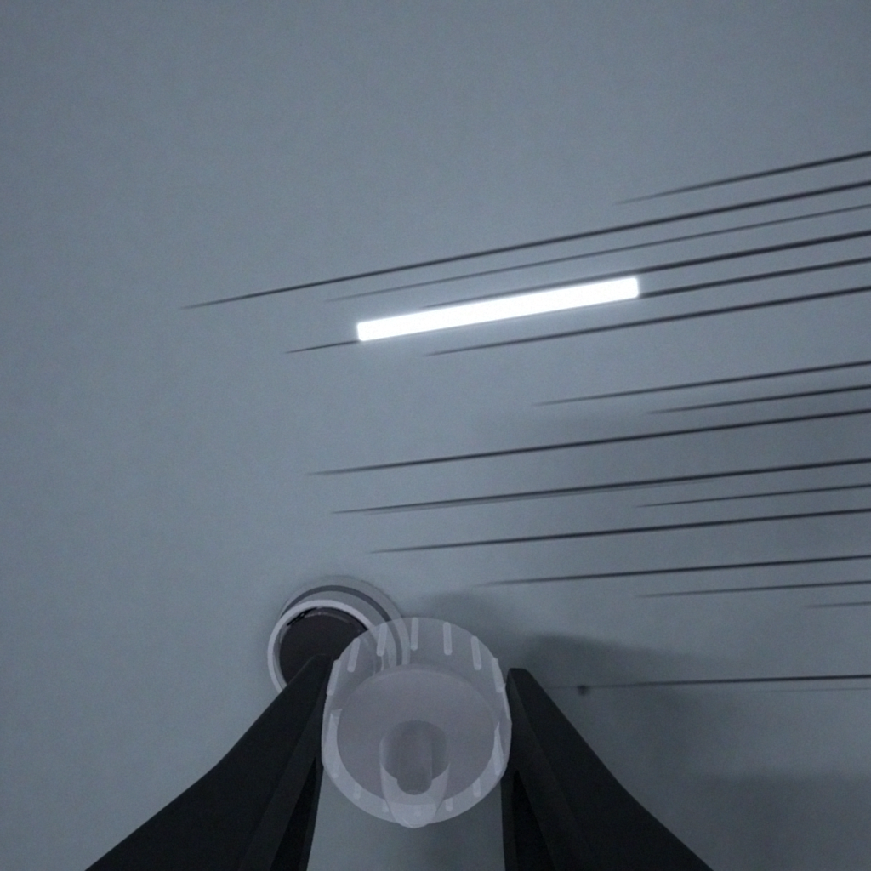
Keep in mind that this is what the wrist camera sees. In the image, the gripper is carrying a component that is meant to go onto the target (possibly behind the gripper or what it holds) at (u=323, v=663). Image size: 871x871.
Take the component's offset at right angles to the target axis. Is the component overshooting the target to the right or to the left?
right
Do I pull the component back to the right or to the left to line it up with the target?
left
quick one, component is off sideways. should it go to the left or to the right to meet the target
to the left
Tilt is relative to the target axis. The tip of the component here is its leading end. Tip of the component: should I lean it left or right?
Right.
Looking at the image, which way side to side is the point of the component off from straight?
Left
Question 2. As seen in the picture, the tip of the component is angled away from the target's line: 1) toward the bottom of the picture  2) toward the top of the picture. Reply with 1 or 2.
2
